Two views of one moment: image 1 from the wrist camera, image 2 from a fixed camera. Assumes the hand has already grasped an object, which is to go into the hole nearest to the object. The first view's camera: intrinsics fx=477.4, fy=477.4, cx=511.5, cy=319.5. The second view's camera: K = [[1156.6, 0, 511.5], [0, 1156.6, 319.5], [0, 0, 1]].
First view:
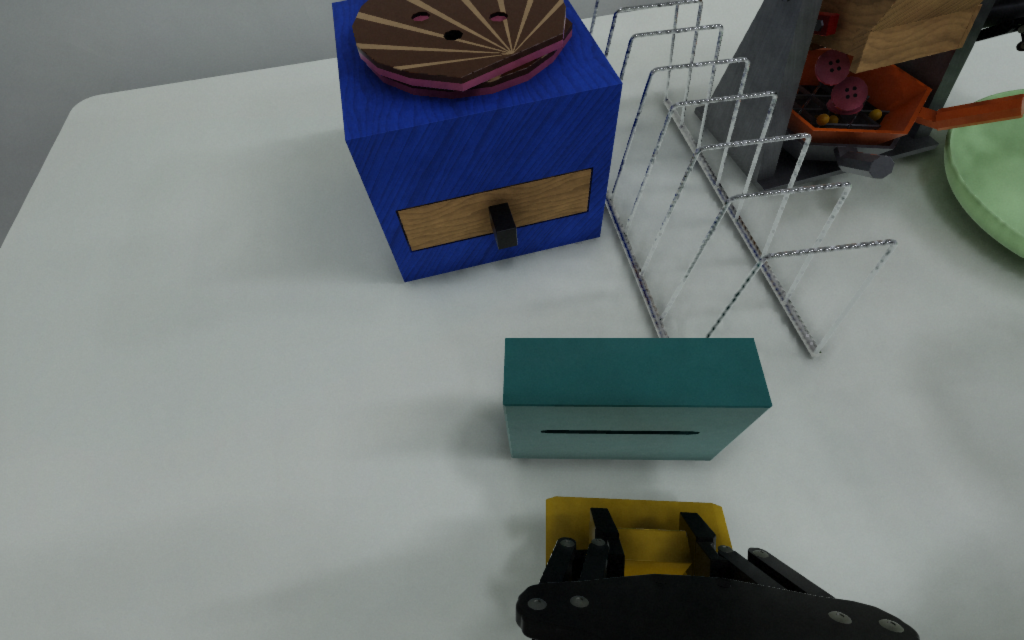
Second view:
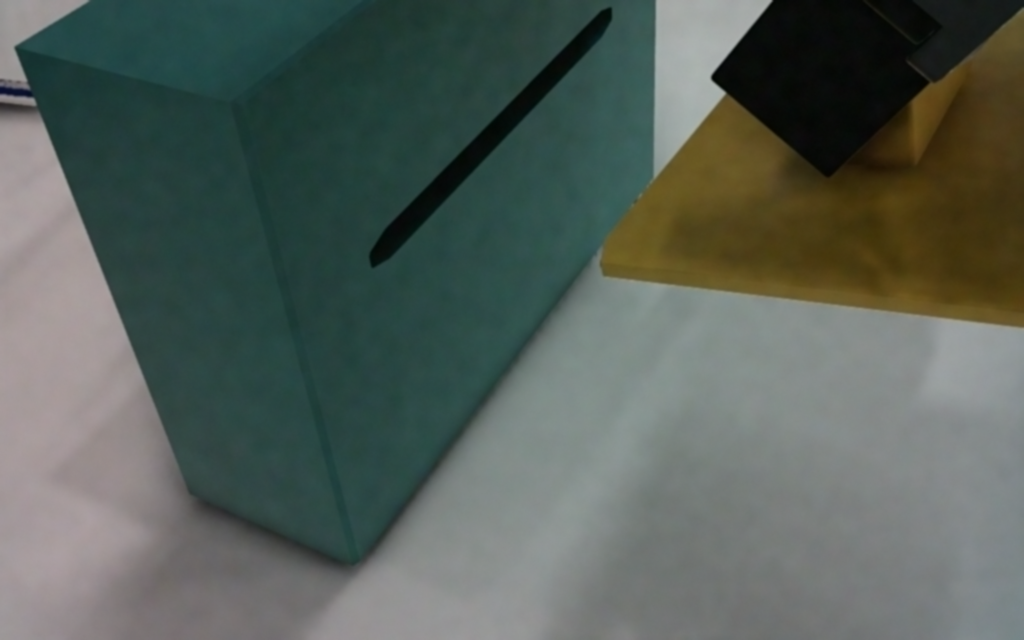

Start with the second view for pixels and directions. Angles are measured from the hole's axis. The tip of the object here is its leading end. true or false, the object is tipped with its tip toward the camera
false
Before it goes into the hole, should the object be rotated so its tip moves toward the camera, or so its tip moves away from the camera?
It should be rotated so its tip moves toward the camera.
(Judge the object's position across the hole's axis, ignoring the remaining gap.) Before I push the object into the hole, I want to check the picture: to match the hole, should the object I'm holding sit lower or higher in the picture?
lower
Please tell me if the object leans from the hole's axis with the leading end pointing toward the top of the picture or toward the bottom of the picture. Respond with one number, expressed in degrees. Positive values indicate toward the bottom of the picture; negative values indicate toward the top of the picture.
9
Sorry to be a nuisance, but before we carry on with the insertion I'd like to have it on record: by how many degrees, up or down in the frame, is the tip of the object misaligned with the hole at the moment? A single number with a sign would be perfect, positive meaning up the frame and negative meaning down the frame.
-9°
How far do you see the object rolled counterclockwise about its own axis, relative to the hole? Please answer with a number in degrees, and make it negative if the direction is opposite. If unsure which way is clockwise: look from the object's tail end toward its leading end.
-1
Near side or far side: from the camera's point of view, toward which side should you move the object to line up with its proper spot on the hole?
Far side
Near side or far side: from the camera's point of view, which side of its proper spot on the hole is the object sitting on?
Near side
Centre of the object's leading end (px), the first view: (632, 501)
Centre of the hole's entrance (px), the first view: (619, 432)
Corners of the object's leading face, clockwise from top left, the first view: (546, 495), (721, 503), (718, 507), (546, 499)
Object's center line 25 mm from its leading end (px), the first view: (640, 567)
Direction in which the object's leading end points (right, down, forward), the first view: [0.05, -0.72, 0.69]
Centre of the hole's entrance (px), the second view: (507, 120)
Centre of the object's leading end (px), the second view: (715, 119)
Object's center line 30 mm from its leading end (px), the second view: (950, 128)
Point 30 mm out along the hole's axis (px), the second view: (700, 166)
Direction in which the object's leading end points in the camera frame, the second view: [-0.83, -0.13, 0.54]
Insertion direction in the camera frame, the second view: [-0.87, -0.28, 0.40]
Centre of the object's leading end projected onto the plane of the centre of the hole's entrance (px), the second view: (508, 74)
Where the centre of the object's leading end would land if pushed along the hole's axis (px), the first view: (624, 427)
